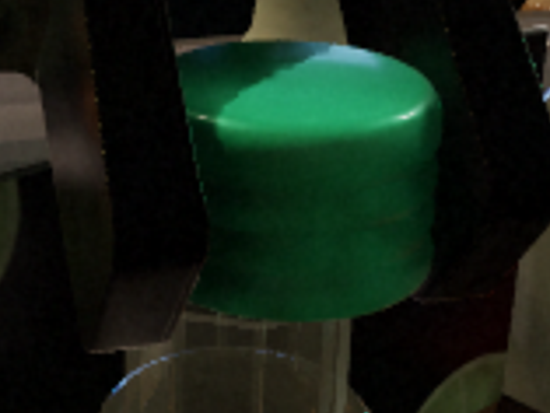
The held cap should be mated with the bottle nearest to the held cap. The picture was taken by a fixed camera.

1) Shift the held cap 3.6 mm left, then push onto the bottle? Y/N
Yes. It's already straight, so go ahead.
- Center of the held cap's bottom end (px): (283, 260)
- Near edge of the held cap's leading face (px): (282, 327)
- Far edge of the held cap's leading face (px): (284, 203)
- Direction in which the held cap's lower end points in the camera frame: [-0.03, 0.95, 0.30]
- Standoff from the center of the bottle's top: 2.4 mm
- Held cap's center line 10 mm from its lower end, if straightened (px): (288, 154)
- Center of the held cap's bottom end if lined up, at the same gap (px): (242, 251)
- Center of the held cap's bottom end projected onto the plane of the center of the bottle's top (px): (282, 284)
